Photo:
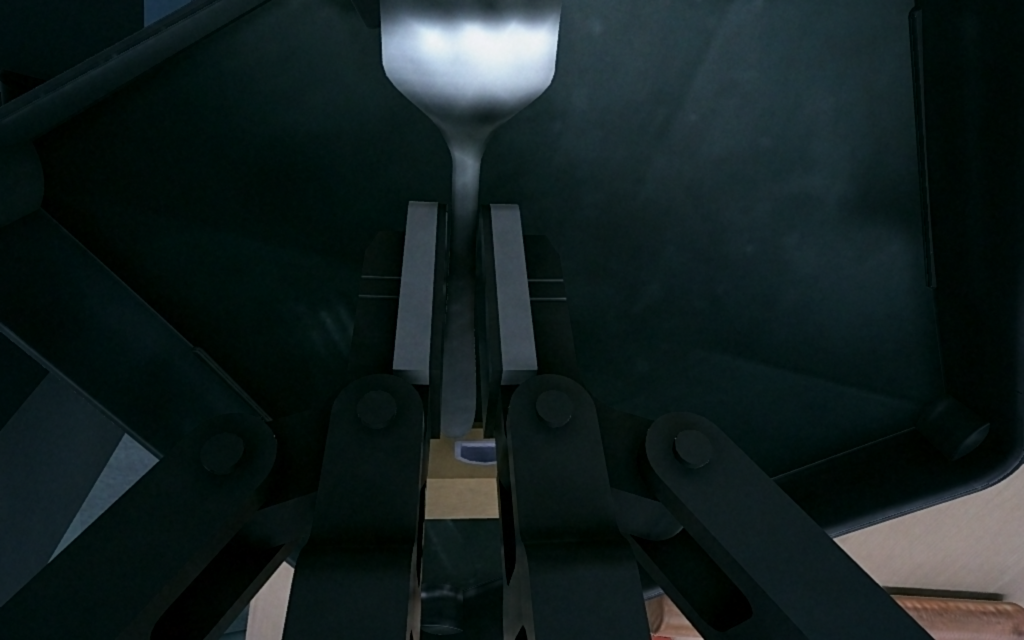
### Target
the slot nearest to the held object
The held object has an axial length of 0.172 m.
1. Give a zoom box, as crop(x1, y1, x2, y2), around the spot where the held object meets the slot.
crop(340, 350, 510, 520)
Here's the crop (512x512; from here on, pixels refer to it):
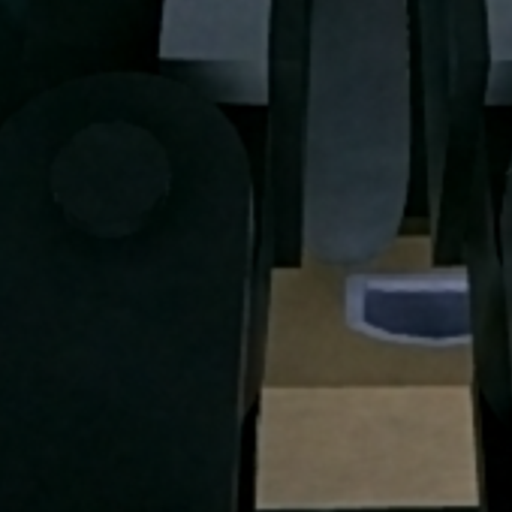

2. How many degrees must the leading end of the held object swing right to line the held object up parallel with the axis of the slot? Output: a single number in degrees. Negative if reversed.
-1

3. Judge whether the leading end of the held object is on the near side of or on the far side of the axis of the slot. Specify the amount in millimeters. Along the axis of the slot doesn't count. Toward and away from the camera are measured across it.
Far side, 2.8 mm

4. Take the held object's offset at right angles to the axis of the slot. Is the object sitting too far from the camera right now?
Yes
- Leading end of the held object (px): (347, 258)
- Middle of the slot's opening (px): (435, 310)
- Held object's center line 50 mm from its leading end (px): (359, 2)
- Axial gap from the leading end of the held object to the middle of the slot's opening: 3.6 mm
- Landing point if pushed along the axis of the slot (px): (345, 272)
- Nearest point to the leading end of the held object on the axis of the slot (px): (437, 296)
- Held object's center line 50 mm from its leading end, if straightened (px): (370, 7)
